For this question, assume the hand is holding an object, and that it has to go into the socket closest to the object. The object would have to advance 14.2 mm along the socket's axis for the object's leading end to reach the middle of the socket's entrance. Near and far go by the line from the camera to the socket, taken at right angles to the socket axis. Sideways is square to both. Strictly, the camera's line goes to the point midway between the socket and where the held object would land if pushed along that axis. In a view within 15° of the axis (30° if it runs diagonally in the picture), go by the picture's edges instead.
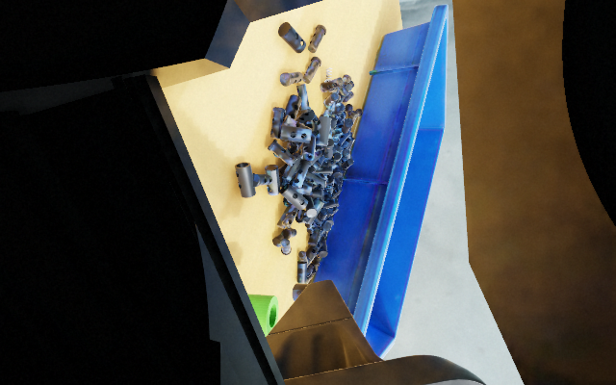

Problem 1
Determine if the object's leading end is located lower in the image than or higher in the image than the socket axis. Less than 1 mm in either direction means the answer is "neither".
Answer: Higher
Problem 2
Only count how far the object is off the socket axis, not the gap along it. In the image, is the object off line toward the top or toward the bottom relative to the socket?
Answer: Toward the top
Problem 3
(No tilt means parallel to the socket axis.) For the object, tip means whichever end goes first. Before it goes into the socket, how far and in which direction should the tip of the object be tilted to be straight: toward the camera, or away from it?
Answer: 14° toward the camera
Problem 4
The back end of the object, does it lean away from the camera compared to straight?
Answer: No
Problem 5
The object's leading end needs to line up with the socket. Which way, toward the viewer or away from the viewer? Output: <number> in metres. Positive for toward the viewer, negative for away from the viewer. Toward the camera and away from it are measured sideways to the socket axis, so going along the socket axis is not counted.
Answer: -0.0129
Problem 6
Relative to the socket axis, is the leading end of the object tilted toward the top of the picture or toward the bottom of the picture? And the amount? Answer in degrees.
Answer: 1 degree up
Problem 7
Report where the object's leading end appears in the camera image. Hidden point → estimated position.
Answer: x=296, y=292
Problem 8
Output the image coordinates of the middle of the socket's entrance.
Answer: x=273, y=315
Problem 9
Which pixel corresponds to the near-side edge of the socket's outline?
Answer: x=269, y=315
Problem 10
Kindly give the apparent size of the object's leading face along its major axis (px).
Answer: 19
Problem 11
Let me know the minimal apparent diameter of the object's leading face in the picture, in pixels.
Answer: 8
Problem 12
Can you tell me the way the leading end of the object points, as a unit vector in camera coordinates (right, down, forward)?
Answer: [-0.90, 0.10, 0.42]
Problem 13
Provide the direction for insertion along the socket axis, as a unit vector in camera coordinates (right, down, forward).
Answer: [-0.98, 0.02, 0.20]
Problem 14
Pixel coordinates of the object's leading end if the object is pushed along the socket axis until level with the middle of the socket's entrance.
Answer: x=267, y=290
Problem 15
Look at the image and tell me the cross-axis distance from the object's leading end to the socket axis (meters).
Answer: 0.0171
